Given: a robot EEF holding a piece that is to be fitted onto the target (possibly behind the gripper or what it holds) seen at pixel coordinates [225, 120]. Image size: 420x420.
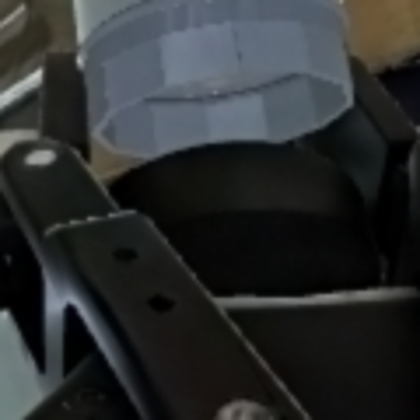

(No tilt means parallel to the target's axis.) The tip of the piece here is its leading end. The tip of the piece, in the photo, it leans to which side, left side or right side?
left
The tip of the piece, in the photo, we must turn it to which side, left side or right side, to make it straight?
right
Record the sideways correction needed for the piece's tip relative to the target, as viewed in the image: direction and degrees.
Right, 2°
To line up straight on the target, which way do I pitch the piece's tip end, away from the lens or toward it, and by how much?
Toward the lens, 28°
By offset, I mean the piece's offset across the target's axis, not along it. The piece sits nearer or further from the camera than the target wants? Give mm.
Further, 8.7 mm.
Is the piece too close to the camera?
No.
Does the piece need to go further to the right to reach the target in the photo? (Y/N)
Y
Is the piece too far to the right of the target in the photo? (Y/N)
N
